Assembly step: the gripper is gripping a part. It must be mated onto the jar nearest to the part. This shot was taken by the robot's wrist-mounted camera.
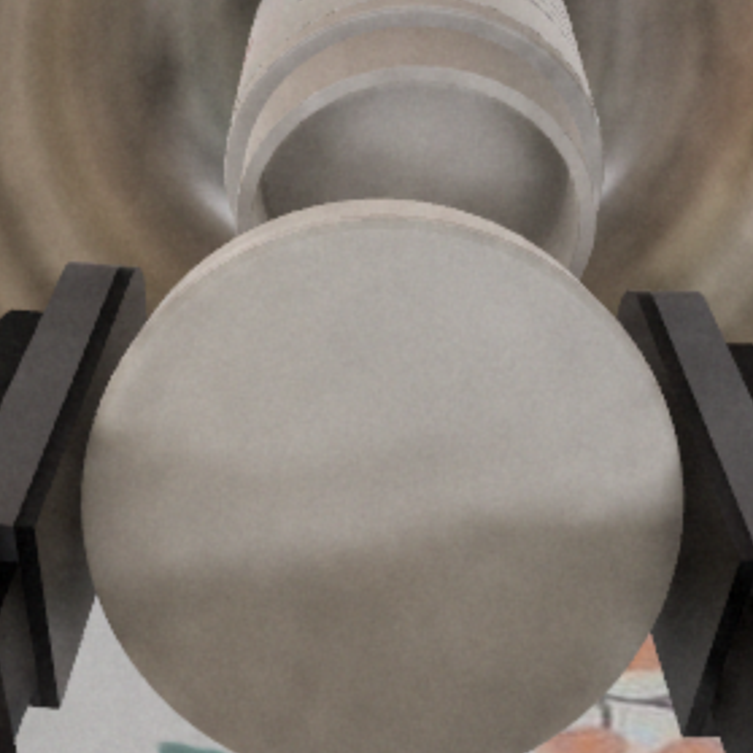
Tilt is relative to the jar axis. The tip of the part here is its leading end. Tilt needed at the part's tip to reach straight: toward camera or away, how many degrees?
Toward, 24.3°
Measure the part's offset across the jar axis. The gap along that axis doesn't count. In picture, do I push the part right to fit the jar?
Yes
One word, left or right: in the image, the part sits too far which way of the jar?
left
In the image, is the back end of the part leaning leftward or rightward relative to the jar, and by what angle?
Rightward, 2.4°
